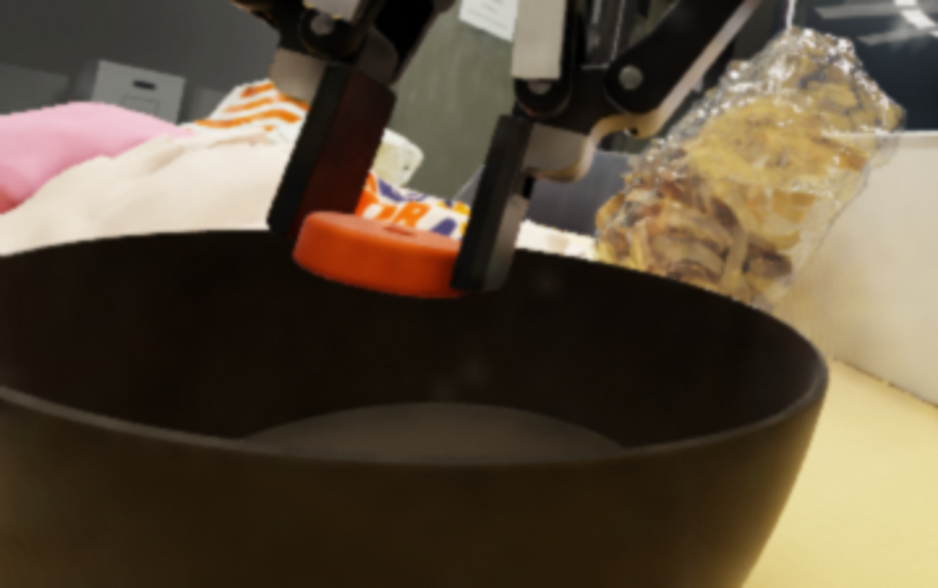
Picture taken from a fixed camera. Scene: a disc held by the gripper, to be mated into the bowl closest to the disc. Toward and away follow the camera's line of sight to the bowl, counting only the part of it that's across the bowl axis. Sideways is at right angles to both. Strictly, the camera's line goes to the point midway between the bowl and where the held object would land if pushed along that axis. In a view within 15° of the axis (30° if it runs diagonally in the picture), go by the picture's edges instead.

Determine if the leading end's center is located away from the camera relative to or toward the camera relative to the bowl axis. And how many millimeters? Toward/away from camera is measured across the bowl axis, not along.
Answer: Can't tell exactly from this view: somewhere between 11.0 mm toward and 2.0 mm away. A closer look or another angle would help.

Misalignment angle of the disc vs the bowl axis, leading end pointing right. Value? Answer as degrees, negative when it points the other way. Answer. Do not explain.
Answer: -7

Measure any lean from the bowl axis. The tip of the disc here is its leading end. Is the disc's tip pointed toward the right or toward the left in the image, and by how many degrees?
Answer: Toward the left, 7°

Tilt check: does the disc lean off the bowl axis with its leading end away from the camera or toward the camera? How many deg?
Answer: 2 deg toward

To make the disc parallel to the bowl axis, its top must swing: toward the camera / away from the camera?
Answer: toward
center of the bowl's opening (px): [477, 288]
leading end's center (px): [386, 276]
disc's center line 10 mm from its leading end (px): [400, 232]
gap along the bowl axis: 2.5 mm
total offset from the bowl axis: 21.5 mm
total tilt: 7 deg
